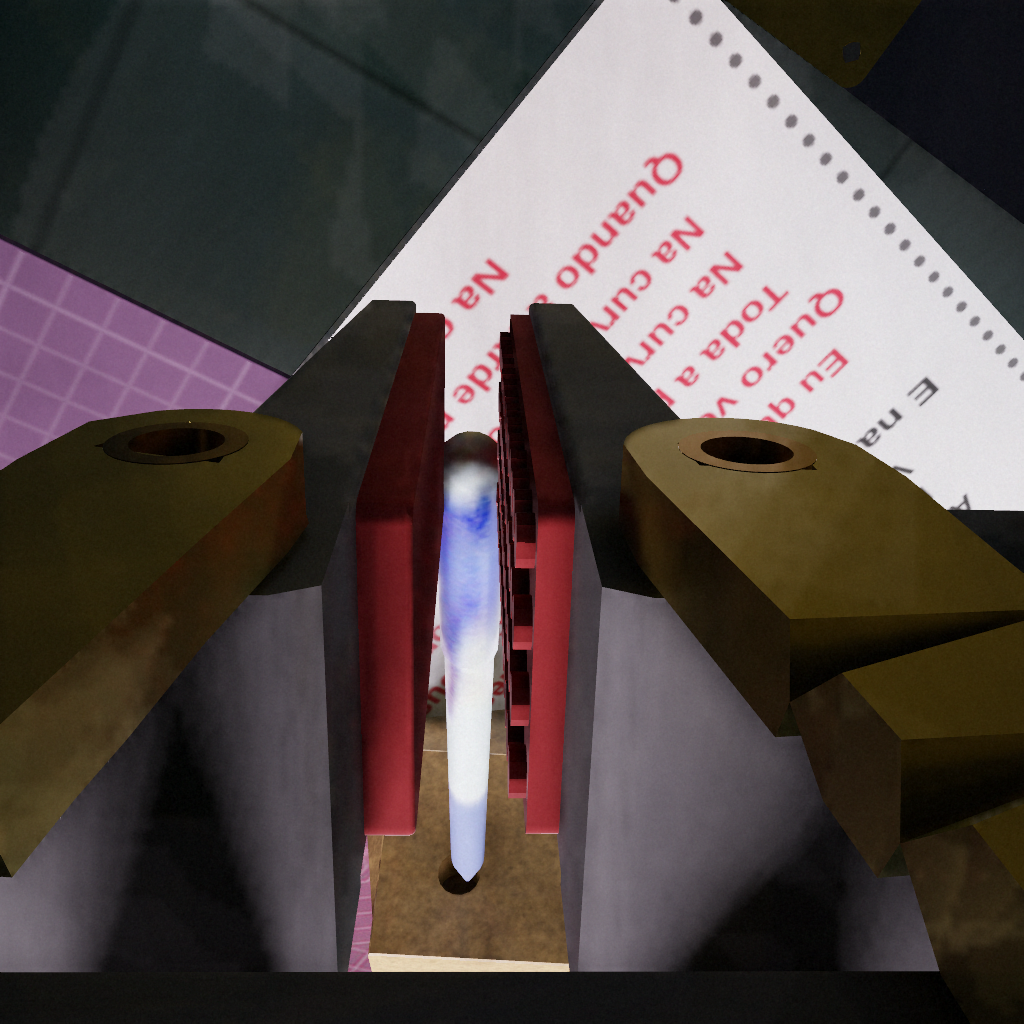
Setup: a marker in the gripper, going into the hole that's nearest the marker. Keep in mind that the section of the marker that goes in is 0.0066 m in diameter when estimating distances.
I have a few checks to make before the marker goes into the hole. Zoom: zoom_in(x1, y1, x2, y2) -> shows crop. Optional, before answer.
zoom_in(420, 800, 550, 930)
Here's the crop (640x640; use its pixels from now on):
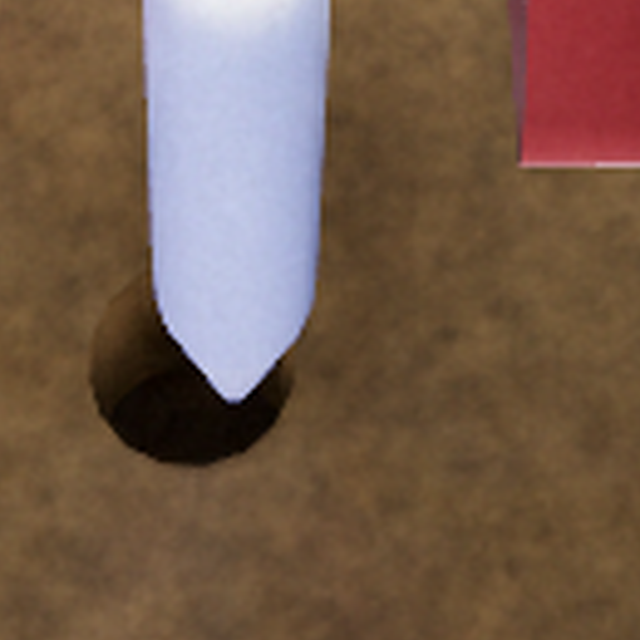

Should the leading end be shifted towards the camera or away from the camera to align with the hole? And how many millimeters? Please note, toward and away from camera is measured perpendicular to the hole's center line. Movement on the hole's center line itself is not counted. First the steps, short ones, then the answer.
Leading end at (234,382), hole at (191,362)
Gap along the axis ≈ 2.6 mm
Pushed straight in, it lands at (234,402)
Its miss has a component of 41.4 px towards the camera
Scale that way ≈ 21.92 px/mm
Offset = 41.4 / 21.92 = 1.9 mm
So: 1.9 mm away

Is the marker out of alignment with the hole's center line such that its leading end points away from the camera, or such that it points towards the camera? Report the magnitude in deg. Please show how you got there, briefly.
If it were straight, the marker would be seen about 19° from end-on
It's seen about 16° from end-on
Its tail end leans 19 - 16 = 3° towards the camera, so its leading end points away from the camera
So: 3° away

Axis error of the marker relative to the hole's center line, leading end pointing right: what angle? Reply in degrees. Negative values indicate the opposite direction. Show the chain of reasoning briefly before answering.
Leading end at (234,382)
30 mm back along its center line: (236,163)
If it were straight, that would be at (236,125)
The difference has a component of 0.2 px left
At about 24.73 px/mm, that's 0.2 / 24.73 = 0.0 mm
Its tail end leans asin(0.0 / 30) = 0° that way
So: 0

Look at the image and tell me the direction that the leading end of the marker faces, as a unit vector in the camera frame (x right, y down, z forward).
[-0.04, 0.58, 0.81]

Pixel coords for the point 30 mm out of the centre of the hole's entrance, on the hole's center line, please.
(188,106)

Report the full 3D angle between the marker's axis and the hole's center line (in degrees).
3
